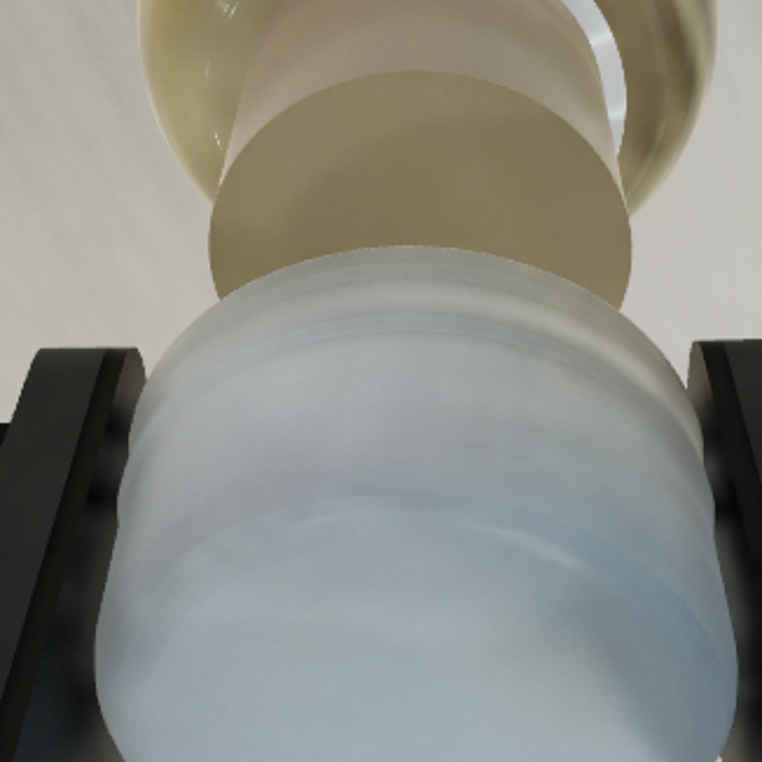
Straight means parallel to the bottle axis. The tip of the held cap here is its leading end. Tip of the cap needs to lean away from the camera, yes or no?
Yes
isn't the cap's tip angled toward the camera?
yes
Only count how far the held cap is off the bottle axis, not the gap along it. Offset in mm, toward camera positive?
-4.2 mm
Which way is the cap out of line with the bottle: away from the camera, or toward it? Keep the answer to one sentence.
It is out of line away from the camera.
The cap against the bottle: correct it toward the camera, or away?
toward the camera
